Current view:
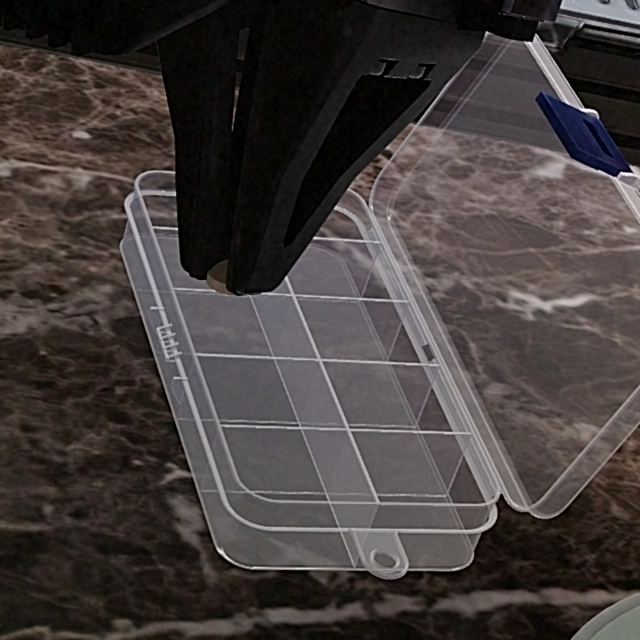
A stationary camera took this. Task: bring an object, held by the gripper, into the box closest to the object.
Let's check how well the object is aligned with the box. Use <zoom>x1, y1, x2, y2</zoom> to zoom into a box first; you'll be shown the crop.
<zoom>60, 140, 380, 460</zoom>
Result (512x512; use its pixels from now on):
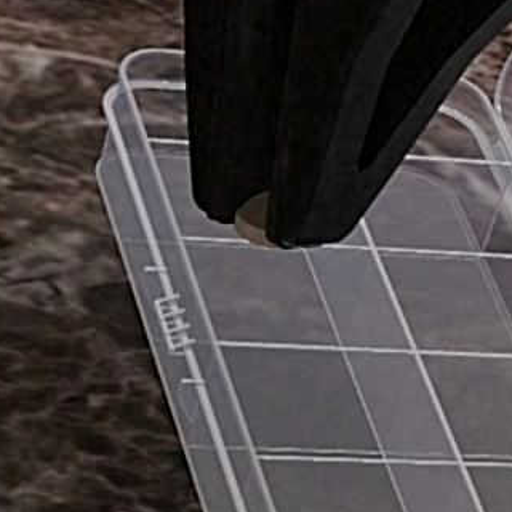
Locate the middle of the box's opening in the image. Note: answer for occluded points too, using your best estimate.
[296, 294]
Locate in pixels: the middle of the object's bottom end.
[272, 236]
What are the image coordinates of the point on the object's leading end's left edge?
[233, 229]
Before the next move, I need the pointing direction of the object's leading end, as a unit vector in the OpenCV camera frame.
[-0.13, 0.85, 0.51]
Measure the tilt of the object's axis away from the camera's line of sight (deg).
60.0°
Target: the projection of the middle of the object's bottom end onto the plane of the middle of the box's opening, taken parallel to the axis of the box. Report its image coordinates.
[265, 262]
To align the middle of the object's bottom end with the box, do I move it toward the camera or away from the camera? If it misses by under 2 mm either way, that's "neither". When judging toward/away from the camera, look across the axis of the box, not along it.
toward
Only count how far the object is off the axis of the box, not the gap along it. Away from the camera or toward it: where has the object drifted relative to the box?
Away from it
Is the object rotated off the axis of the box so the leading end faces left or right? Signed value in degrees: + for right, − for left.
7.9
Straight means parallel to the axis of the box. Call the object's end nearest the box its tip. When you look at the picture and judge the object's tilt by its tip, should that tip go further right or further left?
The tip should go further left.
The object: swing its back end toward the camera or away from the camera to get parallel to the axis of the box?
toward
